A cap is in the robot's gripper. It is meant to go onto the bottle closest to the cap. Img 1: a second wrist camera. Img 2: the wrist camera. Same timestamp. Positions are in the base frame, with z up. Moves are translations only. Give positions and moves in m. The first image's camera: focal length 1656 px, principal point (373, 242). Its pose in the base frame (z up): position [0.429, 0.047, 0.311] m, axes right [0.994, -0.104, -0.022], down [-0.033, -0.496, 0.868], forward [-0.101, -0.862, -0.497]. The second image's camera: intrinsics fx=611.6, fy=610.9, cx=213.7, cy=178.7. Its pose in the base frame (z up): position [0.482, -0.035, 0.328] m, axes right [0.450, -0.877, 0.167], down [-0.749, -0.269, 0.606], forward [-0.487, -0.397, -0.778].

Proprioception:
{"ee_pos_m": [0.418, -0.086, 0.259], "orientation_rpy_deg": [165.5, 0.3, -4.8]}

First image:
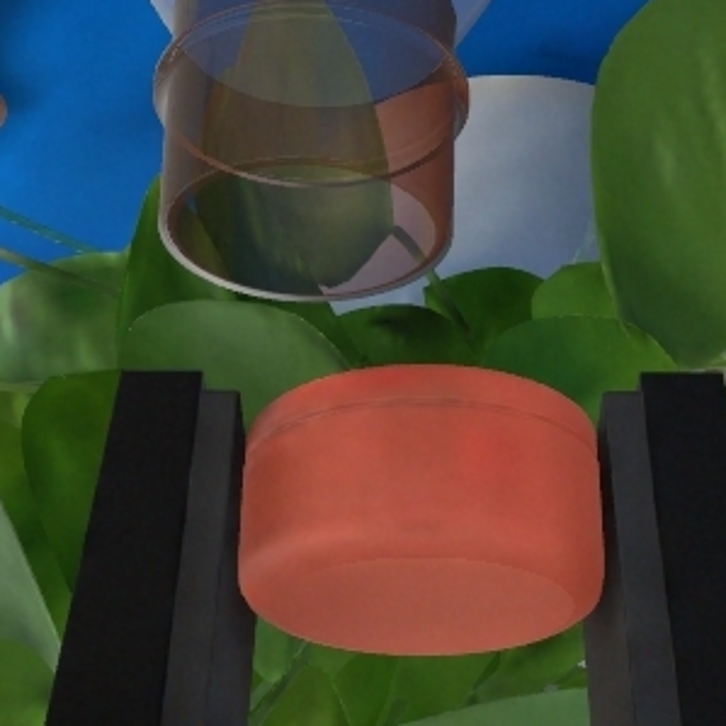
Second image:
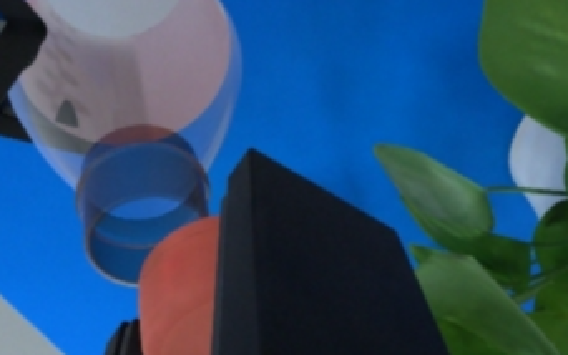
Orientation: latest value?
[165.5, 0.3, -4.8]
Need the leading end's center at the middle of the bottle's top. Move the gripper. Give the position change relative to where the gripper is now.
[-0.009, 0.008, -0.016]
